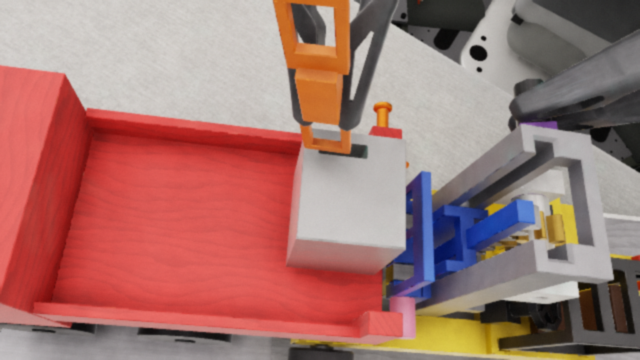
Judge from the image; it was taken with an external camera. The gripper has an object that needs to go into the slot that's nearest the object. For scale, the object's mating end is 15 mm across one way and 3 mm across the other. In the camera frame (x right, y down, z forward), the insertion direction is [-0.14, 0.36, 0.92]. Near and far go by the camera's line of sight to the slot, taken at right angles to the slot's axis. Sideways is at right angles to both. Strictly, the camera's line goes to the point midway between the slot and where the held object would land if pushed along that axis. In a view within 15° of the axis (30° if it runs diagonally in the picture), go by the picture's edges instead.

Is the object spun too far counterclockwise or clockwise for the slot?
Clockwise
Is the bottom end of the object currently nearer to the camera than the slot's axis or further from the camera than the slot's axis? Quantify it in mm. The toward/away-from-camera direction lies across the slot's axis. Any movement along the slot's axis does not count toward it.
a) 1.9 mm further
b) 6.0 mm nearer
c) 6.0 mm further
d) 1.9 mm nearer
b
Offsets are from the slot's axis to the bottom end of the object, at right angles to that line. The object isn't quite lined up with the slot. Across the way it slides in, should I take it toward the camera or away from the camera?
away
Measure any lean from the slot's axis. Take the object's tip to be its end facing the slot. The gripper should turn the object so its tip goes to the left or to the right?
So the tip goes to the left.
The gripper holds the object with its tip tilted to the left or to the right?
The tip is tilted to the right.
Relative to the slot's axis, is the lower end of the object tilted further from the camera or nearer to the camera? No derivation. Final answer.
Further
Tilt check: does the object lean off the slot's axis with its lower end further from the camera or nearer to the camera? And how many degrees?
Further, 4°
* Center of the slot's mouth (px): [343, 149]
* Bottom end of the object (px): [327, 147]
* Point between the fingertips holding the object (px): [320, 119]
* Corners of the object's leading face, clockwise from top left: [305, 140], [351, 146], [349, 154], [304, 148]
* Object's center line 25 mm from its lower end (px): [323, 110]
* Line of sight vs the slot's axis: 27°
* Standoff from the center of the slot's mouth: 9.2 mm
